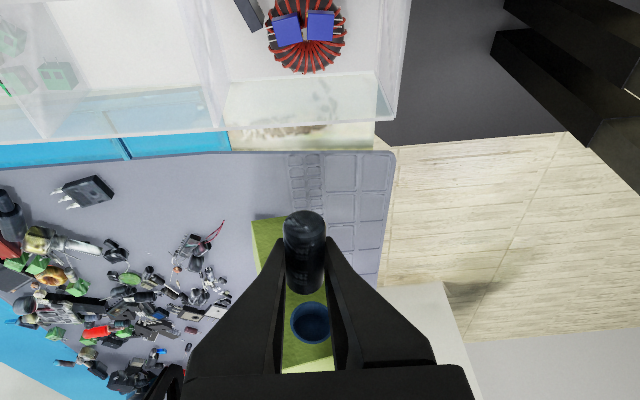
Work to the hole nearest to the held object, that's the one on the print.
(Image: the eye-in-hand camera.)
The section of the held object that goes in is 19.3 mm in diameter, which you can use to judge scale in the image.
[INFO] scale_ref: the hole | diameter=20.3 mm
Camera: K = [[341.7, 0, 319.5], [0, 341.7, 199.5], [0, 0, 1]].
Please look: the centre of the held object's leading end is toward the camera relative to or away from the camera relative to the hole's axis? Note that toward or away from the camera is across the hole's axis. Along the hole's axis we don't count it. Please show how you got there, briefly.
Leading end at [304, 280], hole at [312, 321]
Gap along the axis ≈ 15.7 mm
Pushed straight in, it lands at [302, 296]
Its miss has a component of 23.1 px away from the camera
Scale that way ≈ 1.76 px/mm
Offset = 23.1 / 1.76 = 13.1 mm
Answer: Away
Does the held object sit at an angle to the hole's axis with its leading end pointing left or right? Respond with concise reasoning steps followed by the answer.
Leading end at [304, 280]
30 mm back along its center line: [304, 239]
If it were straight, that would be at [309, 244]
The difference has a component of 5.8 px left
At about 2.22 px/mm, that's 5.8 / 2.22 = 2.6 mm
Its rear end leans asin(2.6 / 30) = 5° that way, so its leading end points right
Answer: Right
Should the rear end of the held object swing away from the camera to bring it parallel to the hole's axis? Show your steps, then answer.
Leading end at [304, 280]
30 mm back along its center line: [304, 239]
If it were straight, that would be at [309, 244]
The difference has a component of 4.0 px away from the camera
At about 1.75 px/mm, that's 4.0 / 1.75 = 2.3 mm
Its rear end leans asin(2.3 / 30) = 4° that way, so its leading end points toward the camera
Answer: No
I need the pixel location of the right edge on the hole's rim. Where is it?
[332, 324]
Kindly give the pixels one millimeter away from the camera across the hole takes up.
1.9
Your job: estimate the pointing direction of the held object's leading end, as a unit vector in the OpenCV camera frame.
[-0.02, 0.77, 0.63]
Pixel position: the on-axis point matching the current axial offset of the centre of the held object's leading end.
[315, 306]
